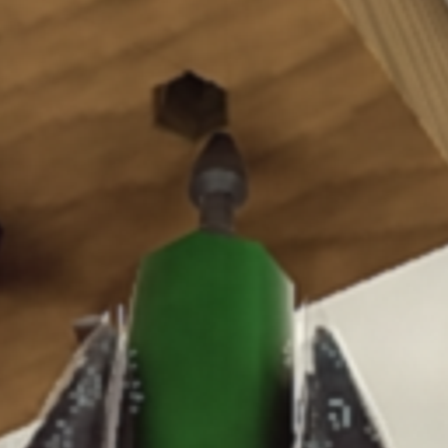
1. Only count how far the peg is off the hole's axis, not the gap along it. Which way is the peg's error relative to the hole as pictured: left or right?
Right
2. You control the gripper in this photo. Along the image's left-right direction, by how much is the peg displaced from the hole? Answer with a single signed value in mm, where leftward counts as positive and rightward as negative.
-2.9 mm
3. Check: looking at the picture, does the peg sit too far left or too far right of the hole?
Too far right
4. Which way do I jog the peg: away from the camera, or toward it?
toward
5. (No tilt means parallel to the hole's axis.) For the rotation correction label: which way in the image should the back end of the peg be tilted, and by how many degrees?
Left, 5°
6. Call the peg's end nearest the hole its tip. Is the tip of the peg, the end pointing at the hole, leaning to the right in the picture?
No
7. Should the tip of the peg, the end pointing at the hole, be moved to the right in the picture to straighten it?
Yes
